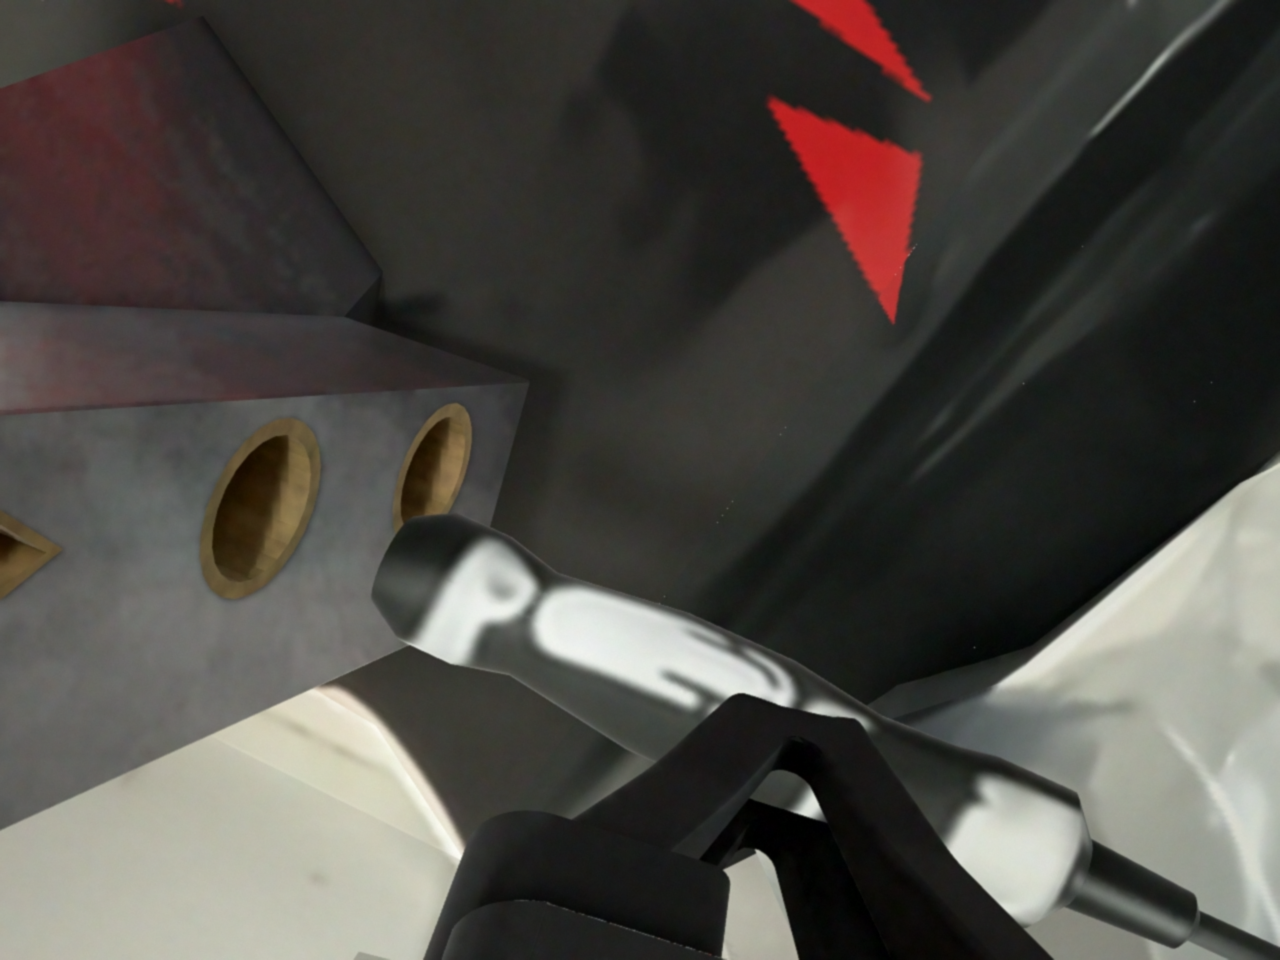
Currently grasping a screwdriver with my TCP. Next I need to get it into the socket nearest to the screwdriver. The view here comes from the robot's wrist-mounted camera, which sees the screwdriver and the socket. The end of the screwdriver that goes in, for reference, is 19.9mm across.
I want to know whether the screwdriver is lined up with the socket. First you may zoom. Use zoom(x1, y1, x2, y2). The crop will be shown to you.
zoom(50, 160, 710, 820)
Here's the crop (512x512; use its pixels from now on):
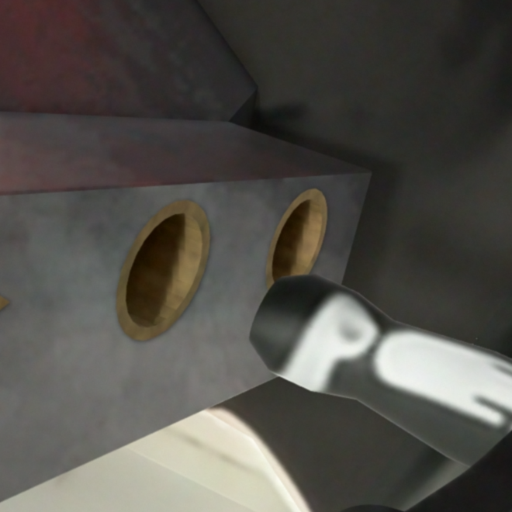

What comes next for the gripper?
Tilt the screwdriver's tail end 3° up in the image and 10° towards the camera, pivoting on its leading end. Shift the screwdriver 7.7 mm towards the camera. Then guide it straight in.
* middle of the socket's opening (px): [165, 270]
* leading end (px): [267, 310]
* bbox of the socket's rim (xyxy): [125, 213, 202, 327]
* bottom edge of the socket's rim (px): [141, 327]
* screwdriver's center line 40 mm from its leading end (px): [463, 400]
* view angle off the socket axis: 60°
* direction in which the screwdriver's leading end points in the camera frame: [-0.91, -0.40, 0.11]
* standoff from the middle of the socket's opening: 18.4 mm
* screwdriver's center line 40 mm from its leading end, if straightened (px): [463, 387]
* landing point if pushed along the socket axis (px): [185, 277]
